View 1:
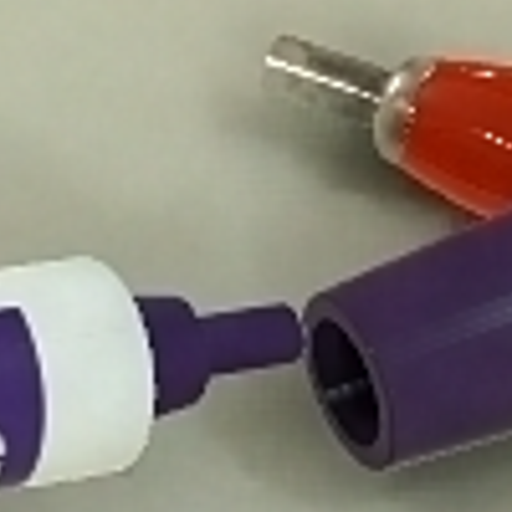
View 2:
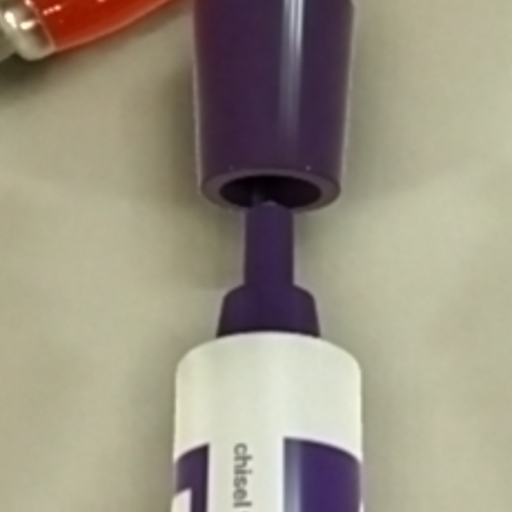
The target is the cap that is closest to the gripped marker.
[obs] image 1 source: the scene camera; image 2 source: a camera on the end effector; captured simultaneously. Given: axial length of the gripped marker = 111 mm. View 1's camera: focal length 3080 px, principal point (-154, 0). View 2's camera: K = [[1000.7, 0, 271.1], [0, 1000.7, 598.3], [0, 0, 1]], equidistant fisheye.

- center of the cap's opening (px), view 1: (345, 383)
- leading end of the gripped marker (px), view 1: (306, 329)
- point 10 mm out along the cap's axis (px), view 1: (238, 421)
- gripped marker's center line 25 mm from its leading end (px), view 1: (35, 374)
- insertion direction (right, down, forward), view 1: [0.92, -0.28, 0.27]
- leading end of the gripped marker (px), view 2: (269, 201)
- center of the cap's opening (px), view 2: (270, 193)
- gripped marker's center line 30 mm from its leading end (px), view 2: (267, 481)
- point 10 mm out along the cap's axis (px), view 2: (268, 279)
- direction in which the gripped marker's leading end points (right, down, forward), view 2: [0.00, -0.98, 0.19]
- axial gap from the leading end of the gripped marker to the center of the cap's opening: 3.8 mm
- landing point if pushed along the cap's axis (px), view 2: (270, 166)
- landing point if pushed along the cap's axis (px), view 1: (348, 315)

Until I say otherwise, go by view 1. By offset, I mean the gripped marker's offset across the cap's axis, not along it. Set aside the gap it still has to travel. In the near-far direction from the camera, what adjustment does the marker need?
Move it farther from the camera.

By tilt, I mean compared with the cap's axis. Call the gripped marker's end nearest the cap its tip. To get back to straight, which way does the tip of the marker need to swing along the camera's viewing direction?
Toward the camera

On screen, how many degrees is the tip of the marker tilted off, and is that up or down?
8°, down

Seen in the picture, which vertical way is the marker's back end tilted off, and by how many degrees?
Up, 8°

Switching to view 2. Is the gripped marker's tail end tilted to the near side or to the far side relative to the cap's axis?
near side

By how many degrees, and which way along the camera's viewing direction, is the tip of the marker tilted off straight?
14° away from the camera

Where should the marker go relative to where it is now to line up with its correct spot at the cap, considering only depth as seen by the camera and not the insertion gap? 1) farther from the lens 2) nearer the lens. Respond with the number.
1
